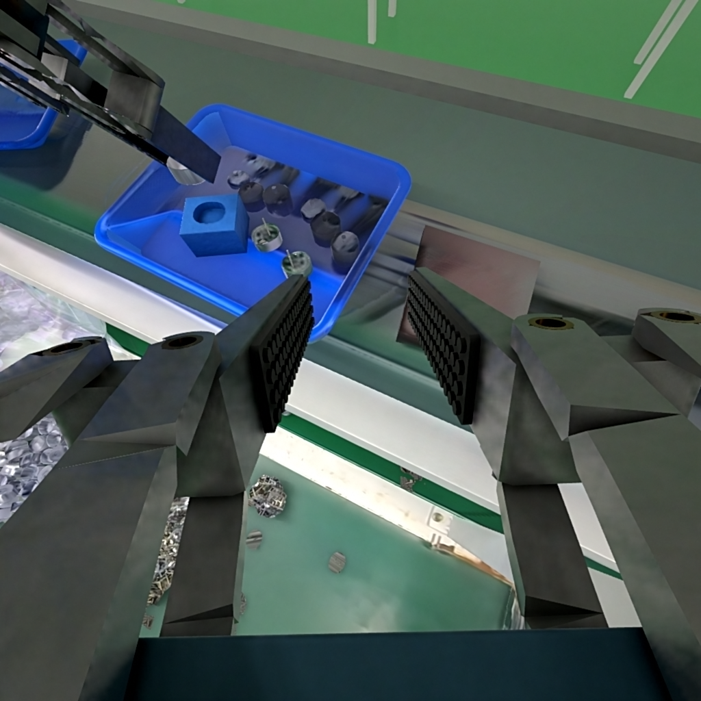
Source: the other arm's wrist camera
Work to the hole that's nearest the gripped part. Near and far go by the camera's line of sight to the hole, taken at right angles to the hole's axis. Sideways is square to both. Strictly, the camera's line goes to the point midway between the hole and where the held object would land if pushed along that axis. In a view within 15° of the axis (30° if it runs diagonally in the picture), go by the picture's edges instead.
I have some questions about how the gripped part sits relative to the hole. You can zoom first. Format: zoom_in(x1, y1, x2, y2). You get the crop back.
zoom_in(160, 150, 260, 250)
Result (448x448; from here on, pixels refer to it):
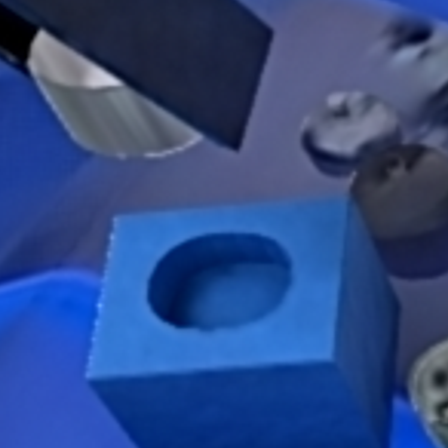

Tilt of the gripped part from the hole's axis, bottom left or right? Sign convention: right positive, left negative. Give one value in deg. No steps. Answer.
+1
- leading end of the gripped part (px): (149, 111)
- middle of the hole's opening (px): (219, 280)
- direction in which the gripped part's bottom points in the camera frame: [0.07, 0.38, 0.92]
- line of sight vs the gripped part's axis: 56°
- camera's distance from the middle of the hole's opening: 35.5 cm
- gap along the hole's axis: 37.7 mm
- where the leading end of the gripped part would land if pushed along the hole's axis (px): (239, 269)
